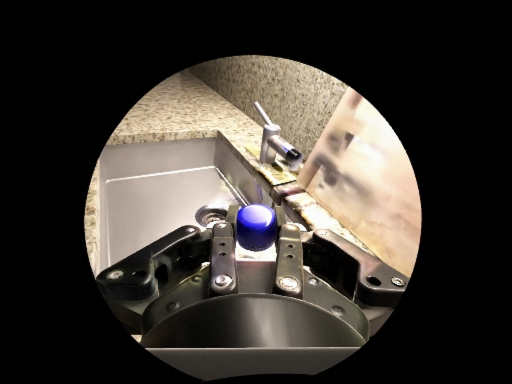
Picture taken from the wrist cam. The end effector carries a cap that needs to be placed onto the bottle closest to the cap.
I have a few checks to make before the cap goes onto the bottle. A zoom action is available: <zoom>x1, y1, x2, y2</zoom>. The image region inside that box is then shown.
<zoom>200, 190, 300, 290</zoom>
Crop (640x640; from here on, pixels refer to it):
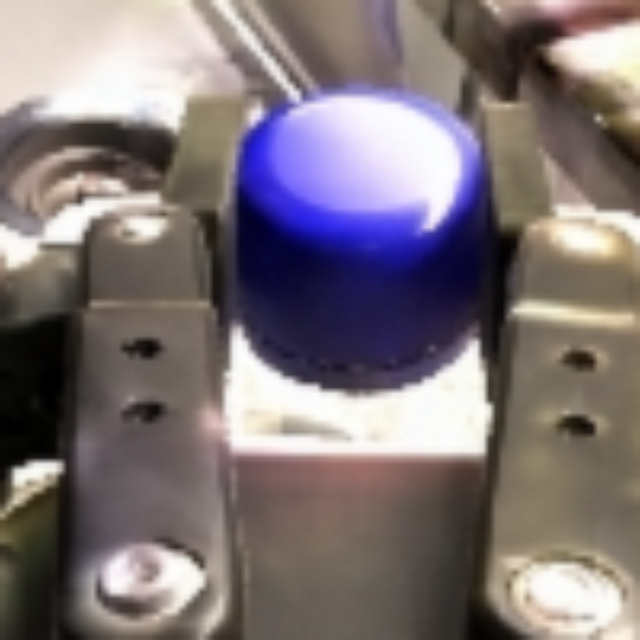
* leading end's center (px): (359, 301)
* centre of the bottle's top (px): (332, 339)
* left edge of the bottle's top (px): (236, 322)
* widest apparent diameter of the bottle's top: 194 px
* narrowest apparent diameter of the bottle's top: 143 px
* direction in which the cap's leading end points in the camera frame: [0.01, 0.83, 0.56]
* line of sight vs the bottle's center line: 43°
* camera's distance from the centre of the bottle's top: 20.3 cm
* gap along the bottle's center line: 11.5 mm
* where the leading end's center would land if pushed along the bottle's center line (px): (348, 365)
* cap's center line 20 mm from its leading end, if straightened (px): (380, 179)
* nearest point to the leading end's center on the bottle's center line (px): (343, 275)

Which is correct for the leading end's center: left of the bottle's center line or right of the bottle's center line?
right

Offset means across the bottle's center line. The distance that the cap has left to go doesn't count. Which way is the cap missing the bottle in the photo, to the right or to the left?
It's missing it to the right.

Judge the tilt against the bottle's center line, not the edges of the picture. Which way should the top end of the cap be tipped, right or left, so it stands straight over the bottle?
It should be tipped right.

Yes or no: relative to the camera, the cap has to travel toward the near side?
No

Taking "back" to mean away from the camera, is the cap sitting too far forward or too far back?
too far forward

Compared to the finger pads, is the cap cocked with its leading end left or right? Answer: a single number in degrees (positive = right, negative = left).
+2
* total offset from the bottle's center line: 4.7 mm
